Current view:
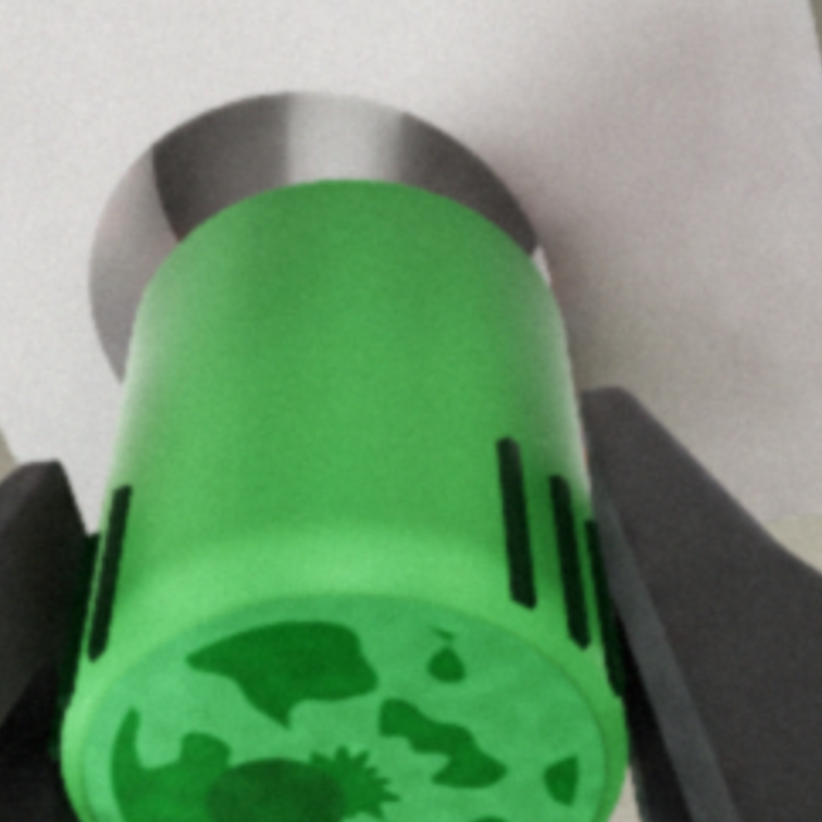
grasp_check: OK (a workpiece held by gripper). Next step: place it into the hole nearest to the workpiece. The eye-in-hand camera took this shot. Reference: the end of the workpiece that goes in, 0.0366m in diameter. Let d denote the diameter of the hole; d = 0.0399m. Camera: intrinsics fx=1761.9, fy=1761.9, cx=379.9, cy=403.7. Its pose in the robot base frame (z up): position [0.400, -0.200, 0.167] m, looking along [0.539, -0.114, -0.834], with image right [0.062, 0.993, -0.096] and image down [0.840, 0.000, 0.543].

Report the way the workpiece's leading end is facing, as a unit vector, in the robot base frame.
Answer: [-0.09, -0.10, -0.99]
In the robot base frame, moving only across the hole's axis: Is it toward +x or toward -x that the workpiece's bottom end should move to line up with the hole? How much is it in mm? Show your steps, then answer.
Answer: Move to the right ≈ -3.6 mm, along [0.27, 0.96, 0.00]
Move further from the camera ≈ -2.0 mm, along [0.96, -0.27, 0.00]
x: -3.6 × 0.27 + -2.0 × 0.96 = -2.9 mm
Answer: -x, 2.9 mm
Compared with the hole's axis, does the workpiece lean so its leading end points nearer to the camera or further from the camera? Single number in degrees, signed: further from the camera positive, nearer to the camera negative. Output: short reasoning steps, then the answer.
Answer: Leading end at (349, 363)
30 mm back along its center line: (346, 615)
If it were straight, that would be at (301, 586)
The difference has a component of 20.8 px further from the camera
At about 10.9 px/mm, that's 20.8 / 10.9 = 1.9 mm
Its tail end leans asin(1.9 / 30) = 4° that way, so its leading end points nearer to the camera
Answer: -4
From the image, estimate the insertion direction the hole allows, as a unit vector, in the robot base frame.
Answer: [0.00, 0.00, -1.00]
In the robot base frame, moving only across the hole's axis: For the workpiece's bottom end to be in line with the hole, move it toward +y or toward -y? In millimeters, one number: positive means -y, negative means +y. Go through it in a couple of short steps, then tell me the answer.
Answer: Move to the right ≈ -3.6 mm, along [0.27, 0.96, 0.00]
Move further from the camera ≈ -2.0 mm, along [0.96, -0.27, 0.00]
y: -3.6 × 0.96 + -2.0 × -0.27 = -2.9 mm
Answer: +2.9
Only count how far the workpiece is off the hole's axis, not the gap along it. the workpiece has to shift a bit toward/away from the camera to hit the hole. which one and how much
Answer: toward, 2.0 mm
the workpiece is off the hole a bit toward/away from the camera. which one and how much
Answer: away, 2.0 mm
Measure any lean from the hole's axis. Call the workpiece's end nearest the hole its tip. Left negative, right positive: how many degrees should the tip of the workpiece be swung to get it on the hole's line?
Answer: 7°
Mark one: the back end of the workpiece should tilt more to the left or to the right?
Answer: left
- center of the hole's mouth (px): (318, 309)
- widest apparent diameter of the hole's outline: 466 px
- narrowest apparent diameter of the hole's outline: 399 px
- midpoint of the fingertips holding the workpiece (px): (333, 493)
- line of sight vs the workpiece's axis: 37°
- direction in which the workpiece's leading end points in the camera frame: [-0.01, -0.62, 0.79]
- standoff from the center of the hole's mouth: 4.2 mm
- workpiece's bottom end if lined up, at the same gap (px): (311, 333)
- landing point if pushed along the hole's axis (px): (354, 338)
